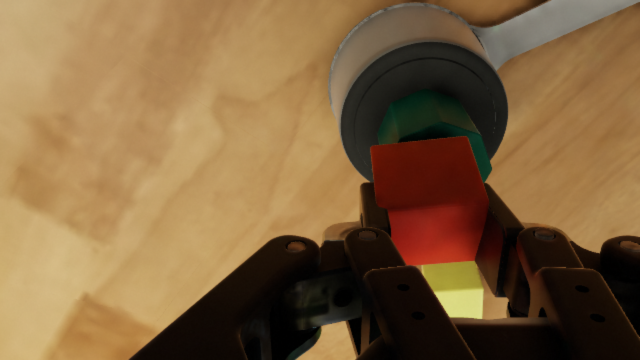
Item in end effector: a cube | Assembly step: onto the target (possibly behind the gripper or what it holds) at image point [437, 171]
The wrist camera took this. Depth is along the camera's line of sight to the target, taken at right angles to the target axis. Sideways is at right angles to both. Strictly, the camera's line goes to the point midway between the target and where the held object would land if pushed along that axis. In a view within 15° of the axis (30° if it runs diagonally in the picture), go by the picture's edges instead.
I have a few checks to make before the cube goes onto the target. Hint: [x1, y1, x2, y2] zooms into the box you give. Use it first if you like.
[290, 40, 540, 290]
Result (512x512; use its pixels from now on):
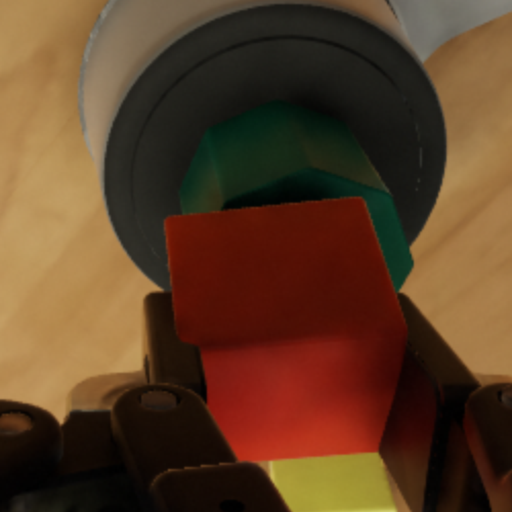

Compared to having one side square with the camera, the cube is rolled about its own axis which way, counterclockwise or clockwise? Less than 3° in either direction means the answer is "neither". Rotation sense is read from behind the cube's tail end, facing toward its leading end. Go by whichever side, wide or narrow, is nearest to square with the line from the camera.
Clockwise

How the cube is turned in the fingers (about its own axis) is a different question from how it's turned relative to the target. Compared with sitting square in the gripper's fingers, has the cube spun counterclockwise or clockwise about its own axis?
Counterclockwise

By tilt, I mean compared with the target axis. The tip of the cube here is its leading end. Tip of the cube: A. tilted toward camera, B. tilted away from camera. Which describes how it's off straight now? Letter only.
A

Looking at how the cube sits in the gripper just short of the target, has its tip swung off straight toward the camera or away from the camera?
Its tip has swung 12° toward the camera.

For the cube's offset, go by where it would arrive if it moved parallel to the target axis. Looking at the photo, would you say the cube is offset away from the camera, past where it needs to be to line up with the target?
No

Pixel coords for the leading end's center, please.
[263, 267]

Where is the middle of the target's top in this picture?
[302, 270]

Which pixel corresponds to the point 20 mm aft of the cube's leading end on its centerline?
[279, 346]

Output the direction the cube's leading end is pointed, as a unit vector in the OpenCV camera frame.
[0.02, -0.66, 0.75]

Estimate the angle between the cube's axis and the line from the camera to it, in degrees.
41

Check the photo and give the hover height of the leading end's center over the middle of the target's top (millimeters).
4.0

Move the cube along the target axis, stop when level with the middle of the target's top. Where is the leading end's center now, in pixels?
[260, 256]
